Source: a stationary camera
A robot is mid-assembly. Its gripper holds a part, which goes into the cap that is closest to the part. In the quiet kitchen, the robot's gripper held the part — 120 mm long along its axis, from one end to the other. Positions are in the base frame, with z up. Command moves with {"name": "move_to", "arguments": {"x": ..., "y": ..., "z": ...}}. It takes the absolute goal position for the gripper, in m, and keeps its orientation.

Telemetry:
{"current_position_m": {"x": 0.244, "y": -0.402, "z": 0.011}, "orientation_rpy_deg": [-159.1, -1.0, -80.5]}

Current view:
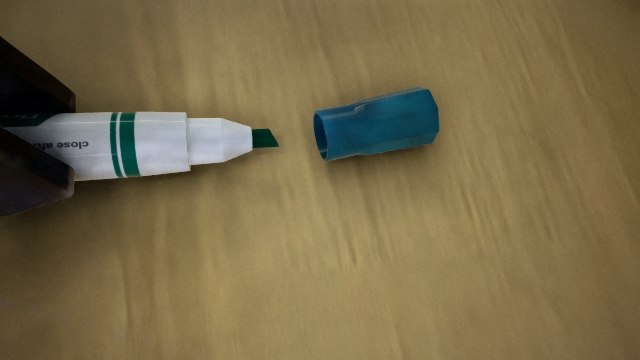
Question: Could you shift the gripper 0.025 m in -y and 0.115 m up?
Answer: {"name": "move_to", "arguments": {"x": 0.244, "y": -0.427, "z": 0.126}}
